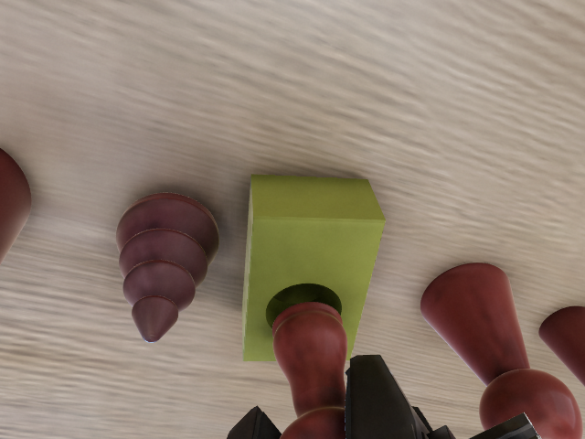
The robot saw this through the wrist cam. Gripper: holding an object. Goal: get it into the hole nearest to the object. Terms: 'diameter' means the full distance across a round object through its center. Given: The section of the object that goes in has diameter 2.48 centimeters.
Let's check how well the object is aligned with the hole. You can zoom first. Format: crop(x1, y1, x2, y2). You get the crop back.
crop(210, 159, 490, 439)
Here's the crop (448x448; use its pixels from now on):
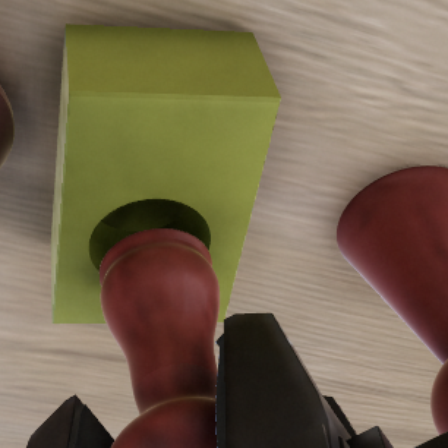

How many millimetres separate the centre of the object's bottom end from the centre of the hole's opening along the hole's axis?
2.6 mm

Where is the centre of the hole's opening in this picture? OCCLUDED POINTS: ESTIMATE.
x=150, y=244

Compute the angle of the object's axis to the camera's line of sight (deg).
46

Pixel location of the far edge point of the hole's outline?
x=156, y=286

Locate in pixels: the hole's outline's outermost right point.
x=210, y=235

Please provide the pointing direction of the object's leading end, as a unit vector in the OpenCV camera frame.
[-0.10, -0.55, 0.83]

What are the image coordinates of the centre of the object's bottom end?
x=155, y=268

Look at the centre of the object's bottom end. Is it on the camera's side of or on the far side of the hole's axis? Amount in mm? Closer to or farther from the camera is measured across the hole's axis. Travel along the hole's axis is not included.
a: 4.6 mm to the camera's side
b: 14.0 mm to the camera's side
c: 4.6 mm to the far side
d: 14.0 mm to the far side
c

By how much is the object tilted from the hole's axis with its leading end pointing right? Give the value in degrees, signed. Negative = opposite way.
-1

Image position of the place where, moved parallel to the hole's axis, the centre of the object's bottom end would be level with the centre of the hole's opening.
x=153, y=259

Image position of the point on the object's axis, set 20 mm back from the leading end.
x=168, y=342
